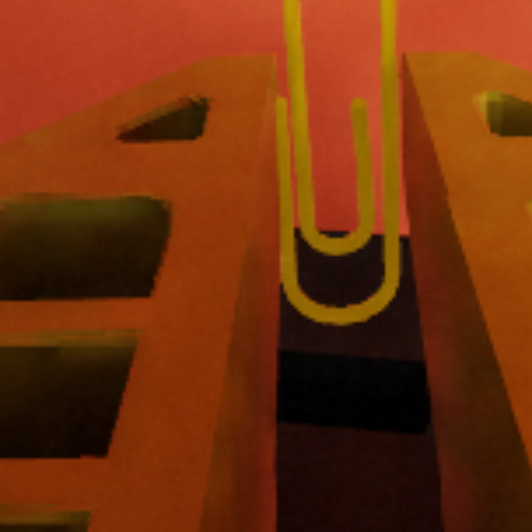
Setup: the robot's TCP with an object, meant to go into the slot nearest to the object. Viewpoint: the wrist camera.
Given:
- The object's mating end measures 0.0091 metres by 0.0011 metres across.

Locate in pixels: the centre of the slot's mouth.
(346, 391)

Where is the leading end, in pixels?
(342, 321)

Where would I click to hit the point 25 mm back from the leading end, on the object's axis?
(328, 58)

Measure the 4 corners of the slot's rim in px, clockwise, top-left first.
(266, 348), (434, 362), (432, 436), (256, 420)

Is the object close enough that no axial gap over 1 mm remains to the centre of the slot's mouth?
no

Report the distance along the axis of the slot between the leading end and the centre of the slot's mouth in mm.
12.3 mm

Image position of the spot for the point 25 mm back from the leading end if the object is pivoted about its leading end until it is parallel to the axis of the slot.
(330, 93)

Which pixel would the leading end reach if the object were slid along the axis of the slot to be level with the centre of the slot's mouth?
(347, 413)

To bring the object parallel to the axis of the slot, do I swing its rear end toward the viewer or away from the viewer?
toward

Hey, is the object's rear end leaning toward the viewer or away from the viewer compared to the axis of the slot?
away

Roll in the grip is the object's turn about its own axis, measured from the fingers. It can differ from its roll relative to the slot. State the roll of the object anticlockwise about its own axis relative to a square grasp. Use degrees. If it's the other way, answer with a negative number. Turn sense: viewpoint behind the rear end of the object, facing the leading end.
2.0

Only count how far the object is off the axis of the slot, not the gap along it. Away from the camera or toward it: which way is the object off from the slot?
toward

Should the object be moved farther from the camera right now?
Yes

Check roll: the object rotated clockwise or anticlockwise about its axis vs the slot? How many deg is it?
anticlockwise, 9.1°

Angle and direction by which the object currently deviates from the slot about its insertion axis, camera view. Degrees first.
9.1° counterclockwise
